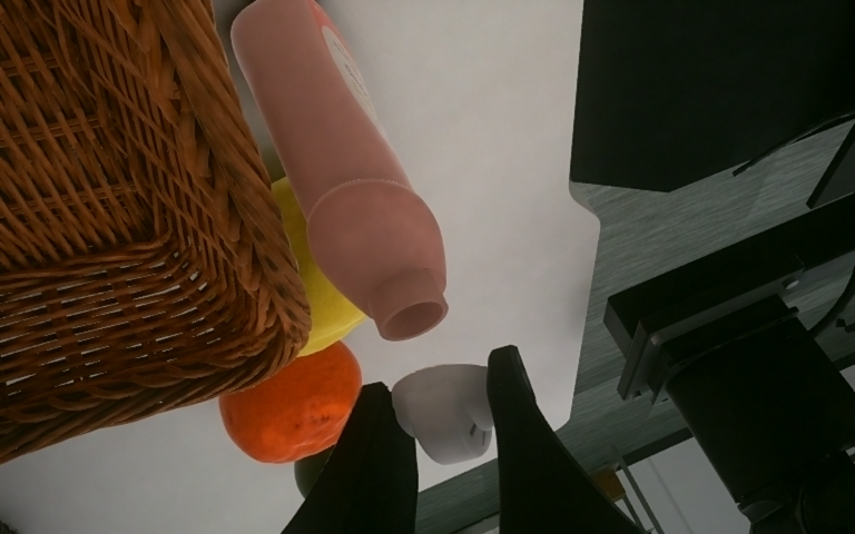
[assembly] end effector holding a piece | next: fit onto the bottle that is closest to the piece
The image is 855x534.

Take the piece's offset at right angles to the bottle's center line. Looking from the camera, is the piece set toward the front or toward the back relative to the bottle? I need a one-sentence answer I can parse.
It is set toward the back.
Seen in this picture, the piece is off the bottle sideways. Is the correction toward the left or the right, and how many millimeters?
Toward the left, 1.0 mm
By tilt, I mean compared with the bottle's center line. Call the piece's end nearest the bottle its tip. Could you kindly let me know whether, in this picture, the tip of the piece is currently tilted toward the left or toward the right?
The tip is tilted toward the right.
